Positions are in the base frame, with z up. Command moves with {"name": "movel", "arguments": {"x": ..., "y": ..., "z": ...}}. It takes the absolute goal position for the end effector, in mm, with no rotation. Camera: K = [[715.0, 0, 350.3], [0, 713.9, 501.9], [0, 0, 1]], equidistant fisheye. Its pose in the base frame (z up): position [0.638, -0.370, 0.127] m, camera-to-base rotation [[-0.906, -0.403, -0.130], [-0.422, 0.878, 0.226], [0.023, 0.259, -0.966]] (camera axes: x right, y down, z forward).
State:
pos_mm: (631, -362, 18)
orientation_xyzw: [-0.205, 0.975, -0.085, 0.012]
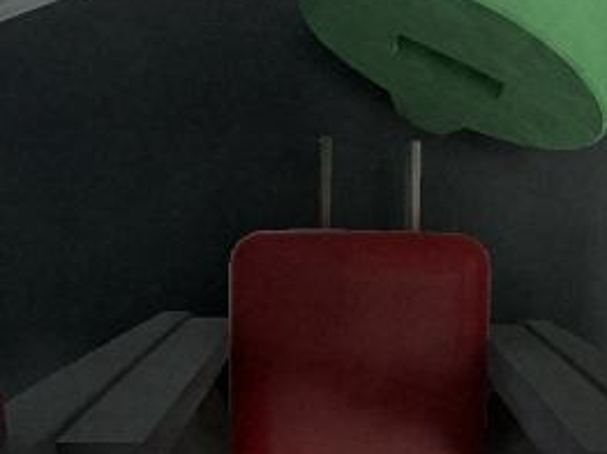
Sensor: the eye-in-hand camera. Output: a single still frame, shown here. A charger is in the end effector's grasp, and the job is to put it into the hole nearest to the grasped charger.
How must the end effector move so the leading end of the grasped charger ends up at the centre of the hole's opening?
{"name": "movel", "arguments": {"x": 625, "y": -374, "z": 28}}
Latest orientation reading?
[-0.205, 0.975, -0.085, 0.012]
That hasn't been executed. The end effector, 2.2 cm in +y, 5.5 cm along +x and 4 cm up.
{"name": "movel", "arguments": {"x": 686, "y": -340, "z": 58}}
